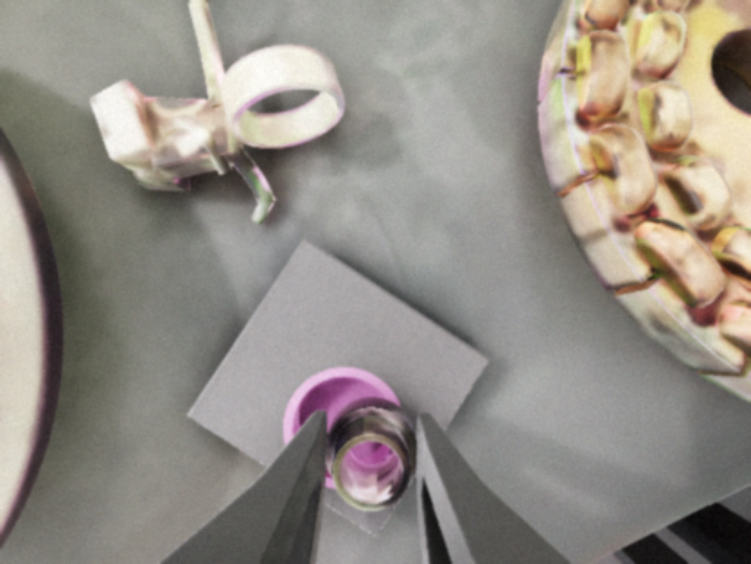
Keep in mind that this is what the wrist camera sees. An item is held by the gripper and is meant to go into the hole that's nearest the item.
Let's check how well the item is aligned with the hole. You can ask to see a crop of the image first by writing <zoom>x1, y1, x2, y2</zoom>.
<zoom>280, 270, 570, 560</zoom>
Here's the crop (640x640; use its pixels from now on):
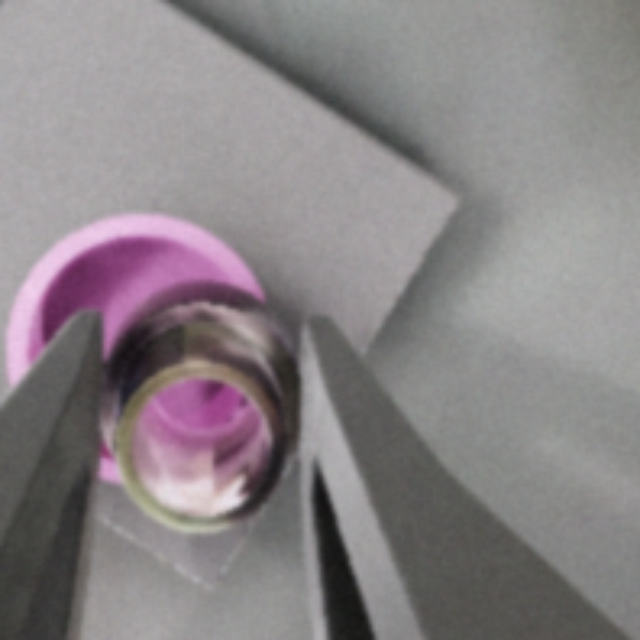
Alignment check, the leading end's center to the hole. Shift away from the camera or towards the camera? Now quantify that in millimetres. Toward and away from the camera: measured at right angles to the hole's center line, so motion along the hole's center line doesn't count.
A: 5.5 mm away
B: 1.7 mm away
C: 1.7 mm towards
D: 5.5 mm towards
C
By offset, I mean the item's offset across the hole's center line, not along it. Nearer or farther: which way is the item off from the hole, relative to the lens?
Farther
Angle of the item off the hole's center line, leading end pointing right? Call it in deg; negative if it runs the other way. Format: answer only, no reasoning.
+1
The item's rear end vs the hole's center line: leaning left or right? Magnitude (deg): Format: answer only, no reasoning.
Left, 1 degree
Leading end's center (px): (201, 375)
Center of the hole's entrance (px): (140, 349)
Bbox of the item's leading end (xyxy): [106, 279, 297, 470]
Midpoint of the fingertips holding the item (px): (202, 353)
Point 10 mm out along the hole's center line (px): (136, 378)
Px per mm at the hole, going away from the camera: 7.7
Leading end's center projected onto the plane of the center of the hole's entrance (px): (201, 364)
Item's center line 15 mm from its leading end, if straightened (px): (204, 426)
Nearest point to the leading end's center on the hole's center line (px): (139, 359)
